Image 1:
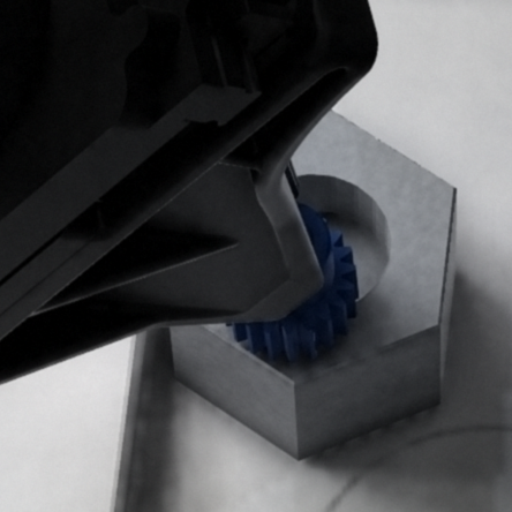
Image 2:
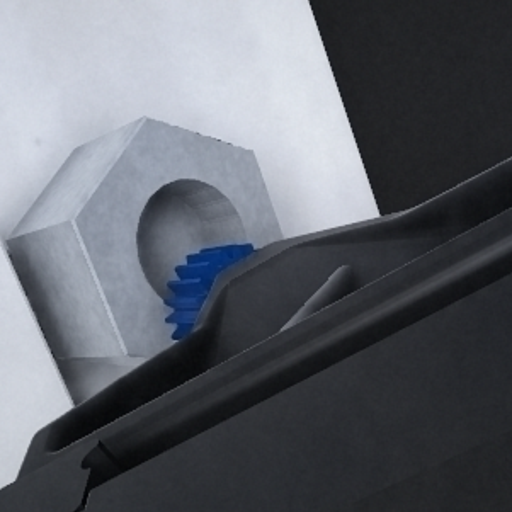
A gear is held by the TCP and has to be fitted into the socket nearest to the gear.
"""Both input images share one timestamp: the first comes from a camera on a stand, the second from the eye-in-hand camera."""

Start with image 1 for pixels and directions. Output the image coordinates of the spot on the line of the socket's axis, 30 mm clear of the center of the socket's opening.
(307, 154)
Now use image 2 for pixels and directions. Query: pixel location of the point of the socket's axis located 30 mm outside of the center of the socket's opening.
(300, 223)
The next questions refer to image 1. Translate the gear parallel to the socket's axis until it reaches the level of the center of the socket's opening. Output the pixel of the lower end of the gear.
(290, 306)
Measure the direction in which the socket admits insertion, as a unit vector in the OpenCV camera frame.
[0.08, 0.44, 0.89]
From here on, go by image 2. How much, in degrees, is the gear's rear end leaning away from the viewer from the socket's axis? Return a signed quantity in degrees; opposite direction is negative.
-1
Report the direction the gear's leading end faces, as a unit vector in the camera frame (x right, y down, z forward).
[-0.62, 0.02, 0.79]
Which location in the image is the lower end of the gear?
(213, 306)
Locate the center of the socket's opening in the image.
(195, 246)
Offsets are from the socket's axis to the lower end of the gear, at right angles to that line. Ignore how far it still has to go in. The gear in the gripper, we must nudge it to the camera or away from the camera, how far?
To the camera, 0.6 mm.
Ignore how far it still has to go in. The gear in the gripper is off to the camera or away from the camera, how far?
Away from the camera, 0.6 mm.
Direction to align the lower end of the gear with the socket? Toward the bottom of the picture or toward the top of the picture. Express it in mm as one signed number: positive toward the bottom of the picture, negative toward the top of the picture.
-11.9
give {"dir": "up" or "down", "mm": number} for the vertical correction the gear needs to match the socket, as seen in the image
{"dir": "up", "mm": 11.9}
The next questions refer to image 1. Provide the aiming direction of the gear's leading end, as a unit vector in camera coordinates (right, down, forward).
[0.11, 0.42, 0.90]
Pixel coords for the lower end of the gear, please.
(290, 300)
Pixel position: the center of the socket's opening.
(312, 243)
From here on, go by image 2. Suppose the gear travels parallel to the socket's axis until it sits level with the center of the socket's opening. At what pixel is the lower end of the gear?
(207, 307)
